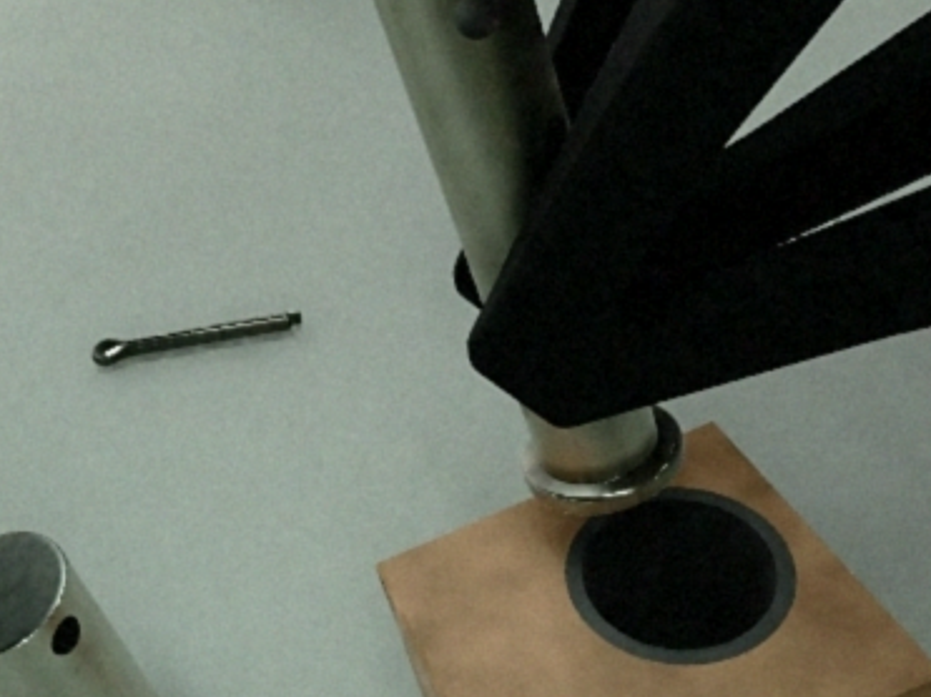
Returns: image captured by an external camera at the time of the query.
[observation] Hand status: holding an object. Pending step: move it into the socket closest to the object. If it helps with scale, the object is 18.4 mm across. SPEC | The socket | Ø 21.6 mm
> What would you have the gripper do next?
Tilt the object's back end 9° to the right and 9° nearer to the camera, pivoting on its lower end. Move the object 7.2 mm to the right and 6.9 mm nearer to the camera. Then slide it straight in.
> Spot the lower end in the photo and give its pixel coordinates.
(603, 462)
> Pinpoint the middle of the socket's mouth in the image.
(676, 570)
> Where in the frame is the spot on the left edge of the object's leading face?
(525, 475)
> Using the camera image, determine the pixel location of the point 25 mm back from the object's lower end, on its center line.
(547, 291)
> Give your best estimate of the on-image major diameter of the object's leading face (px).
163
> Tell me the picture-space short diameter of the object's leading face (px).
102
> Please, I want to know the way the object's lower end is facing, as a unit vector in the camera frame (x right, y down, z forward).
[0.41, 0.76, 0.51]
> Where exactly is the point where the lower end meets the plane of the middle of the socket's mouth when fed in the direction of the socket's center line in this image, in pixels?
(610, 526)
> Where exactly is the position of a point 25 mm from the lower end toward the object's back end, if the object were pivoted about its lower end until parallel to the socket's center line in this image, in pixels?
(585, 307)
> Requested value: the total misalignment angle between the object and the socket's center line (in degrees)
12
